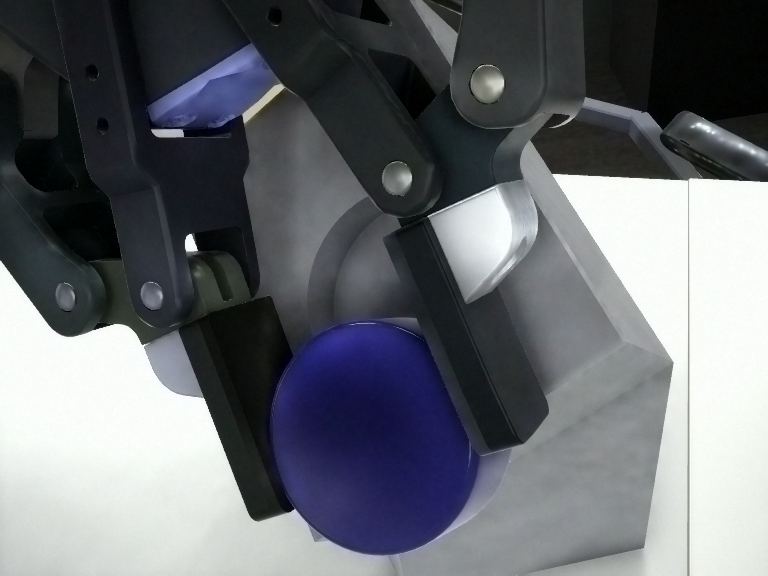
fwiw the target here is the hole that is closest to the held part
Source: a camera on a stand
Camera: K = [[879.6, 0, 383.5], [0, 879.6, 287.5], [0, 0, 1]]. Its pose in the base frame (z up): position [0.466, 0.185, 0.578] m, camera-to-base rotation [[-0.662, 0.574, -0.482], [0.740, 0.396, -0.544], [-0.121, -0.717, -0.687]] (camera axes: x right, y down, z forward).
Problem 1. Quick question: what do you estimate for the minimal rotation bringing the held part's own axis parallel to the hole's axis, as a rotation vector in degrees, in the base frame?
[6, -9, -5]

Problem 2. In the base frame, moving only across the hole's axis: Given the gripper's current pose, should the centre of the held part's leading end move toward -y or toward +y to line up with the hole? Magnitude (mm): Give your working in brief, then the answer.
Move toward the bottom of the picture ≈ -25.4 mm, along [0.74, 0.26, -0.62]
Move away from the viewer ≈ 13.6 mm, along [0.20, -0.97, -0.17]
y: -25.4 × 0.26 + 13.6 × -0.97 = -19.8 mm
Final answer: 19.8 mm -y

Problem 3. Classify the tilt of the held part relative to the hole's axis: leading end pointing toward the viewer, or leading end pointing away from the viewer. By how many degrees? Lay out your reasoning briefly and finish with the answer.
Leading end at [407, 426]
10 mm back along its center line: [382, 435]
If it were straight, that would be at [379, 423]
The difference has a component of 5.0 px toward the viewer
At about 4.92 px/mm, that's 5.0 / 4.92 = 1.0 mm
Its tail end leans asin(1.0 / 10) = 6° that way, so its leading end points away from the viewer
Final answer: 6° away

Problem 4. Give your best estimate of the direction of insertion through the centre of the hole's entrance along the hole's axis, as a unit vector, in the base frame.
[-0.64, 0.00, -0.76]

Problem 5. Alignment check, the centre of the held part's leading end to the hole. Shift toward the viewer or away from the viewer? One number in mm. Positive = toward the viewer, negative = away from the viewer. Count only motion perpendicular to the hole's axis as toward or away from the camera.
-13.6

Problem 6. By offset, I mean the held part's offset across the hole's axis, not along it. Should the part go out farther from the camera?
Yes

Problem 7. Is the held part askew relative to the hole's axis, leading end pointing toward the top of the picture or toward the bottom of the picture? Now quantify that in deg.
10° up

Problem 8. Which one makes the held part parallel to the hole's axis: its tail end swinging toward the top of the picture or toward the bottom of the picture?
up

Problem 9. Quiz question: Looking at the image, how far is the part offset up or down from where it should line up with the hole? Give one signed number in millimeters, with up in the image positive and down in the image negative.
-25.4 mm

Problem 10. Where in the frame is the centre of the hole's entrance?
[394, 286]

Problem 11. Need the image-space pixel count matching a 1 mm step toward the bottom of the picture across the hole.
5.0

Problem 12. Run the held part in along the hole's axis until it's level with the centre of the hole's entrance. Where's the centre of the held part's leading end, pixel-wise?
[423, 427]

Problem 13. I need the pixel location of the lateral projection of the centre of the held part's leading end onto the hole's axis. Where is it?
[378, 281]
